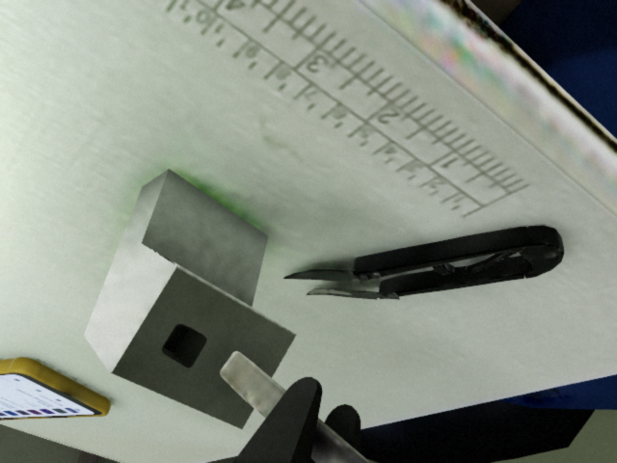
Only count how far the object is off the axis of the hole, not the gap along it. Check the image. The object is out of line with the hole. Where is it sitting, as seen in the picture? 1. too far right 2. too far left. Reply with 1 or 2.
1
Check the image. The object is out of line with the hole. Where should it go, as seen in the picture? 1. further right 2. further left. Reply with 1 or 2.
2
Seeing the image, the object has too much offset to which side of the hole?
The right
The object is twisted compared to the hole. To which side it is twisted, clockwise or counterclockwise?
Clockwise
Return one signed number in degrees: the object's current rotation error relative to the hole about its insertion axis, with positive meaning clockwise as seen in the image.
7.0
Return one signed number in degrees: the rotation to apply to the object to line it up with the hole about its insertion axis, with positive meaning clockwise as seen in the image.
-7.0
